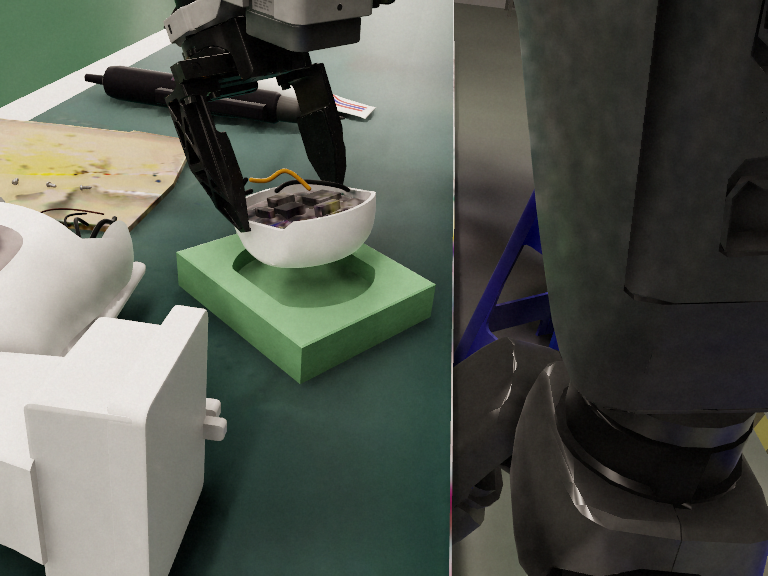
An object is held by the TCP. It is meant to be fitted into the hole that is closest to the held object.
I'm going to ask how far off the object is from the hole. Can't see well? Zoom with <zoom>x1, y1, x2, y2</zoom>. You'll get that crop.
<zoom>230, 140, 520, 430</zoom>
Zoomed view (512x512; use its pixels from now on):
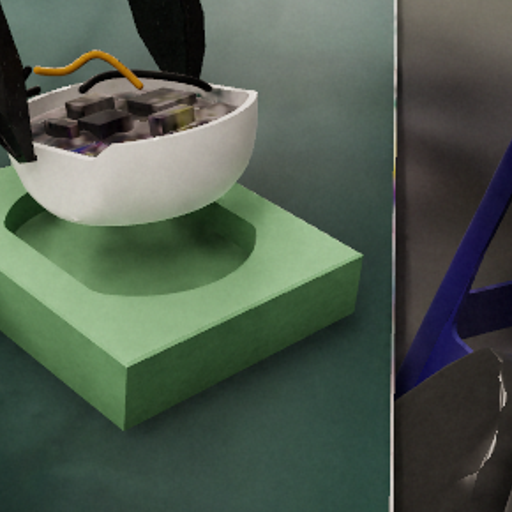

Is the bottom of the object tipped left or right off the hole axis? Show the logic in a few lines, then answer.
Bottom at (141, 191)
50 mm back along its center line: (117, 39)
If it were straight, that would be at (148, 45)
The difference has a component of 31.6 px left
At about 3.31 px/mm, that's 31.6 / 3.31 = 9.5 mm
Its top leans asin(9.5 / 50) = 11° that way, so its bottom points right
Final answer: right

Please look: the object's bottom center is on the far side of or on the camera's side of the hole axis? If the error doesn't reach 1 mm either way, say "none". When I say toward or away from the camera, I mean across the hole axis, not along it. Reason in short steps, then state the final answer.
Bottom at (141, 191), hole at (132, 226)
Gap along the axis ≈ 11.2 mm
Pushed straight in, it lands at (140, 220)
Its miss has a component of 6.0 px away from the camera
Scale that way ≈ 1.54 px/mm
Offset = 6.0 / 1.54 = 3.9 mm
Final answer: far side

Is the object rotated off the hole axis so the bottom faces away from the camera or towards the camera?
towards

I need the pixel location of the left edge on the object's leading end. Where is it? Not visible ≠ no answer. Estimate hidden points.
(45, 203)

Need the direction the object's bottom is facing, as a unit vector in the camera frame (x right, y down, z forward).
[0.10, 0.91, 0.40]

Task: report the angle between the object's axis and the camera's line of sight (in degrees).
71 degrees
